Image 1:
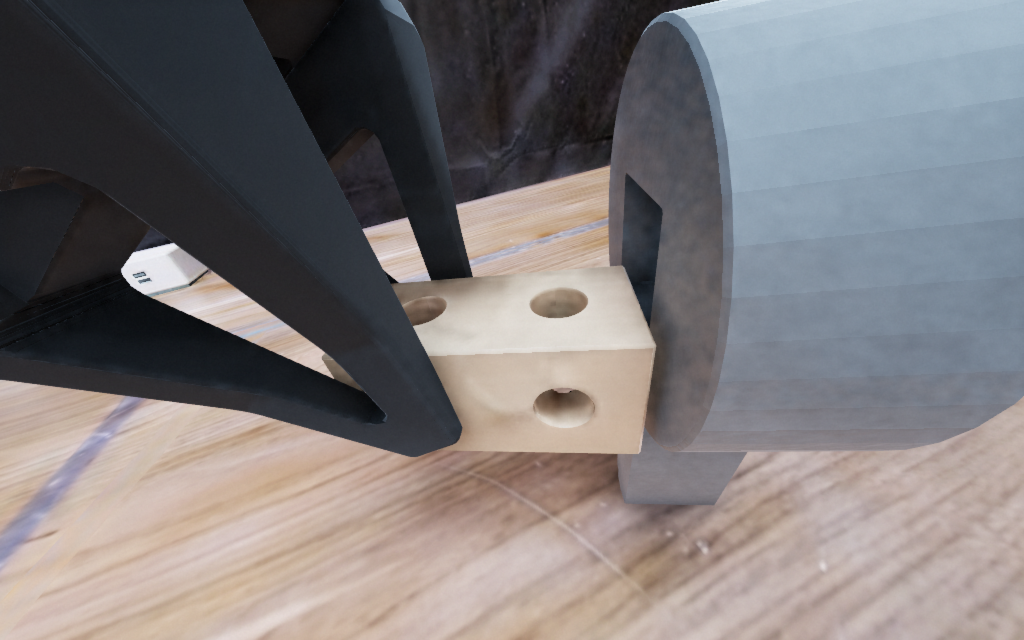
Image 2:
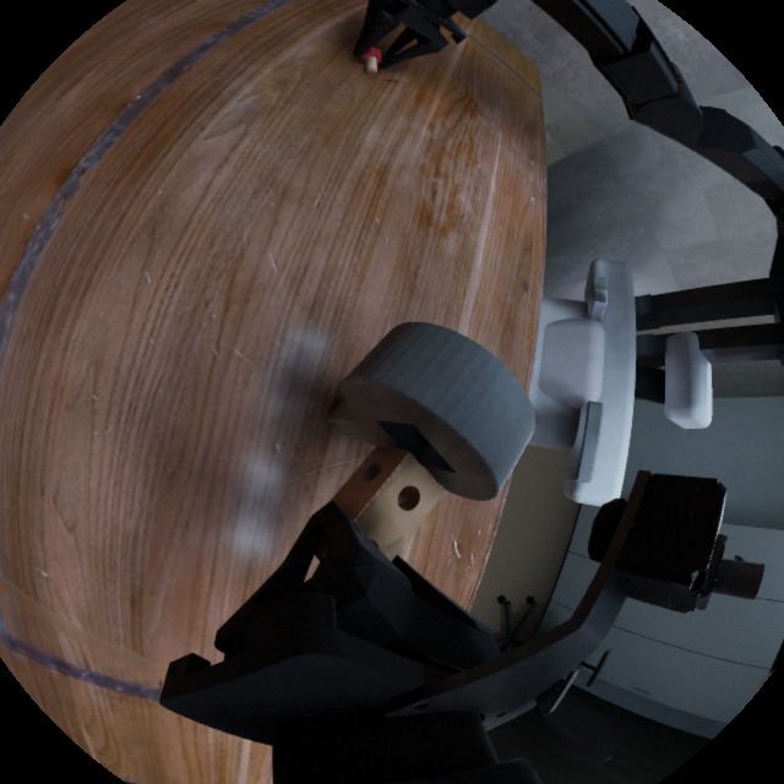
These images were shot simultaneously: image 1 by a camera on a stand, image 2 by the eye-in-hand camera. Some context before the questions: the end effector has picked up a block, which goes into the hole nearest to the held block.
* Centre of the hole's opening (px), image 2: (414, 446)

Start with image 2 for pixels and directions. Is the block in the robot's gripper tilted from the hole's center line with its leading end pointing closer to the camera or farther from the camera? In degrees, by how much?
1.1° farther

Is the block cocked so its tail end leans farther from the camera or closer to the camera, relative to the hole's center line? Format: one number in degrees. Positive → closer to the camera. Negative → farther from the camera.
1.1
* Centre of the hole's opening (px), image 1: (635, 258)
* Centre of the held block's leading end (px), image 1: (632, 355)
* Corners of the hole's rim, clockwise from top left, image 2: (374, 419), (413, 424), (457, 473), (414, 461)

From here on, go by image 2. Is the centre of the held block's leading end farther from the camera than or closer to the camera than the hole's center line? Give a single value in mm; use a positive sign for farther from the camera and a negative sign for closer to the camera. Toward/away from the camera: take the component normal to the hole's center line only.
21.6

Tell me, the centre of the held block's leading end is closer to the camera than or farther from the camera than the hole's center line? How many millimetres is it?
21.6 mm farther
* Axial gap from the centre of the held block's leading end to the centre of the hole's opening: 3.0 mm
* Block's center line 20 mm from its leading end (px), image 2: (385, 498)
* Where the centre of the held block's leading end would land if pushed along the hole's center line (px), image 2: (414, 461)
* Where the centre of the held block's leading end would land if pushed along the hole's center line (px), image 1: (646, 354)
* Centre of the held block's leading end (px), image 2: (410, 466)
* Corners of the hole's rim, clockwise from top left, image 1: (625, 171), (663, 209), (646, 354), (620, 285)

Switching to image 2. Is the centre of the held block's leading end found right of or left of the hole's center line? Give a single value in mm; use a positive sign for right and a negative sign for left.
4.6

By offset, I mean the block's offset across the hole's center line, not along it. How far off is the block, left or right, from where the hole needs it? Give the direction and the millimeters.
4.6 mm right

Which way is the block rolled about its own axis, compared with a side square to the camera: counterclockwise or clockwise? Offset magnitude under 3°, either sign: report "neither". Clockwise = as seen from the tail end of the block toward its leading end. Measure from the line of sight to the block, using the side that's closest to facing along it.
Clockwise
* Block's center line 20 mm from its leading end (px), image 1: (541, 358)

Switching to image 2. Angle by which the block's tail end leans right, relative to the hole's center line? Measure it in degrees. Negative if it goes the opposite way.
-0.5

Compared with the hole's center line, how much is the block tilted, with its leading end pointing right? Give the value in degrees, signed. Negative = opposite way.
0.5

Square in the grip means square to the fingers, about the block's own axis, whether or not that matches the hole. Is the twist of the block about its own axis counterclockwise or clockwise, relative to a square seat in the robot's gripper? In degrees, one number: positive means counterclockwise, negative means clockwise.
-1.3
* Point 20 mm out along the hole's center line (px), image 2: (385, 482)
